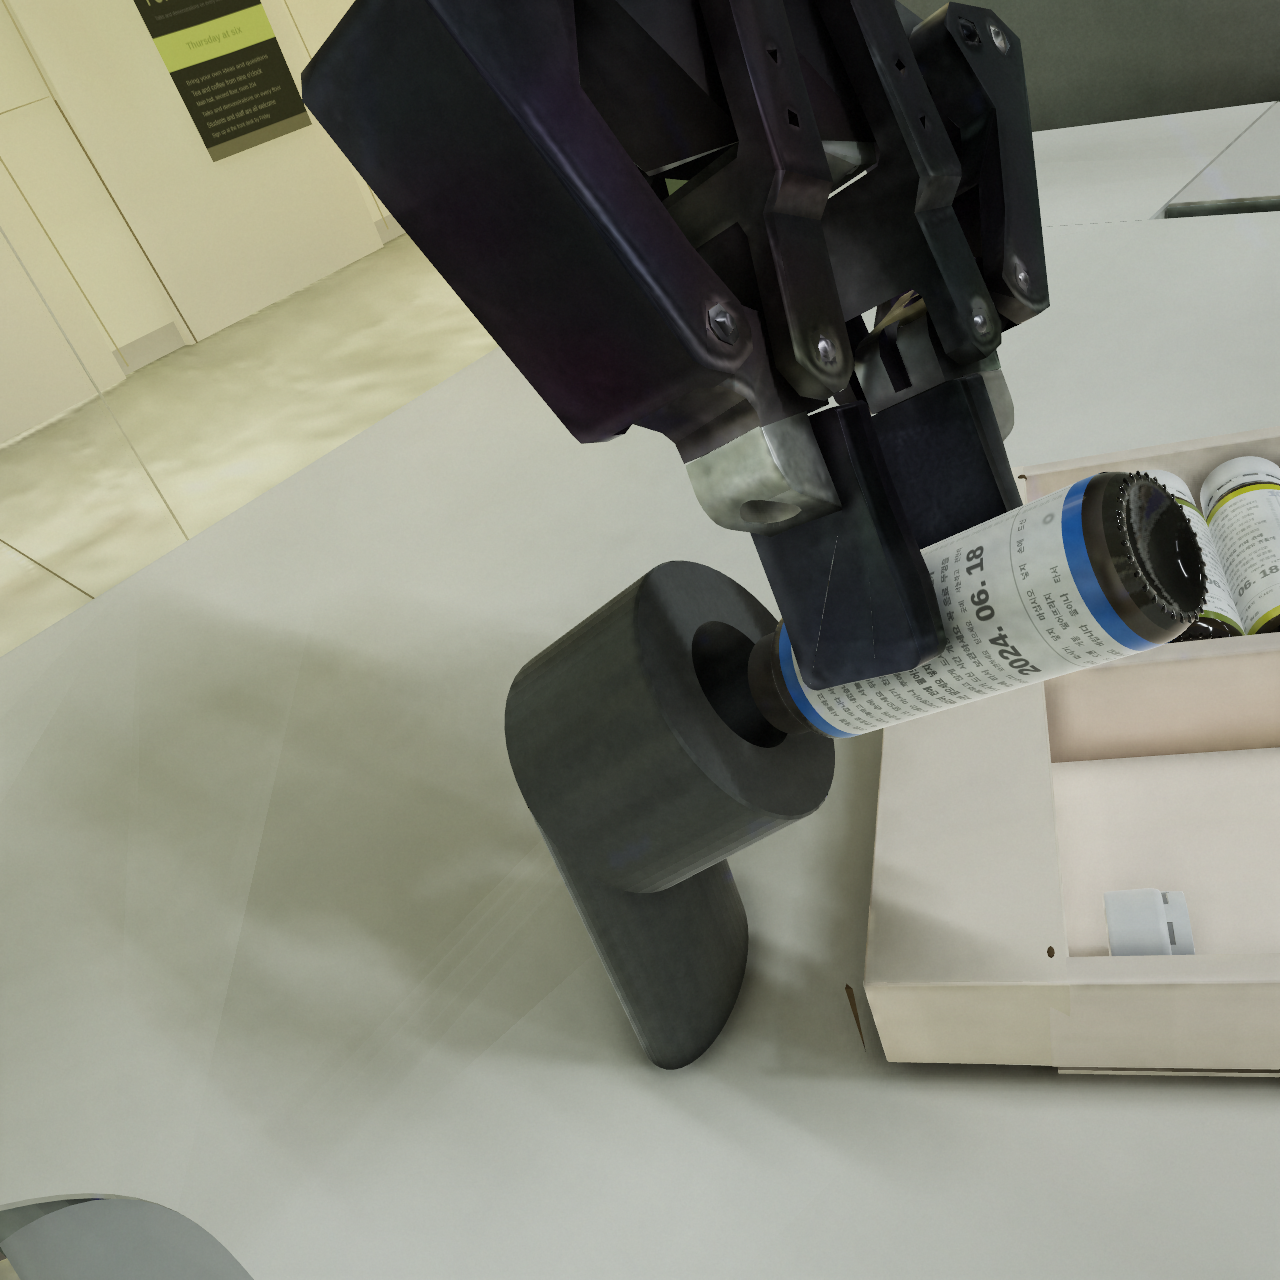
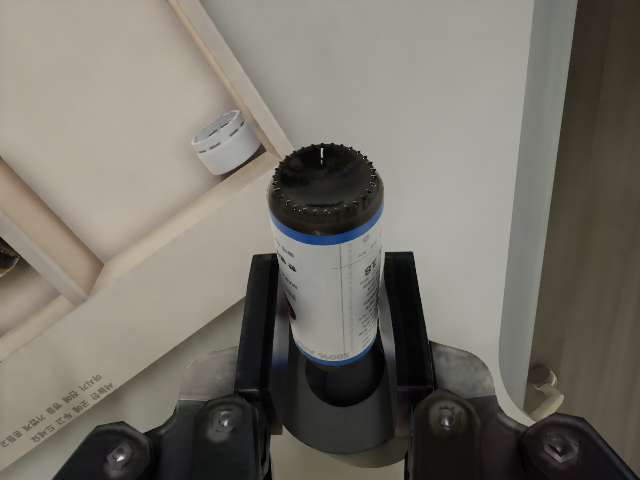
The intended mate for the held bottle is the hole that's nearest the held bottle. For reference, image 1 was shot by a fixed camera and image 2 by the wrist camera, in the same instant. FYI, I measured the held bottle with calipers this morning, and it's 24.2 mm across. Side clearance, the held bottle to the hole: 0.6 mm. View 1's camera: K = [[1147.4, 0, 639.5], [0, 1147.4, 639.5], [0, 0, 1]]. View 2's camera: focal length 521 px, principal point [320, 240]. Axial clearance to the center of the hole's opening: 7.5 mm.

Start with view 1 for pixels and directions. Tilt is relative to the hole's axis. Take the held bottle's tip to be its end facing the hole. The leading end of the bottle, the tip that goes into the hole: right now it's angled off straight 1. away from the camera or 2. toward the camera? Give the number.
1
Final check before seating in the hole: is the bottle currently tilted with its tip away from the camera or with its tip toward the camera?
It is tilted with its tip 15° away from the camera.
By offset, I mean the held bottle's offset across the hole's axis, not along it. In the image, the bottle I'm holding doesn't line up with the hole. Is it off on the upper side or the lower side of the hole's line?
lower
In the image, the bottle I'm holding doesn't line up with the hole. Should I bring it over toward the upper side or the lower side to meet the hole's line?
upper
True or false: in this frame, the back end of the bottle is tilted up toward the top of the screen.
False
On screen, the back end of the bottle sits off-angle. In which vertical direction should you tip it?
Up
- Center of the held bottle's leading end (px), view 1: [786, 683]
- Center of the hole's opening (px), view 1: [742, 683]
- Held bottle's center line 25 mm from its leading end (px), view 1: [896, 643]
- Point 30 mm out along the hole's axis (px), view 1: [876, 599]
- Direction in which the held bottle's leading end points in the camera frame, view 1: [-0.60, 0.28, 0.75]
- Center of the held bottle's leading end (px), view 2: [335, 344]
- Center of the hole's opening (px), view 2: [344, 364]
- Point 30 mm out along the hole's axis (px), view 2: [314, 333]
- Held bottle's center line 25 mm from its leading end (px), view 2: [332, 299]
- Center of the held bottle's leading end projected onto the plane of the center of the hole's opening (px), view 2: [342, 351]
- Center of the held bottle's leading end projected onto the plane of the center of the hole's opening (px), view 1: [754, 702]
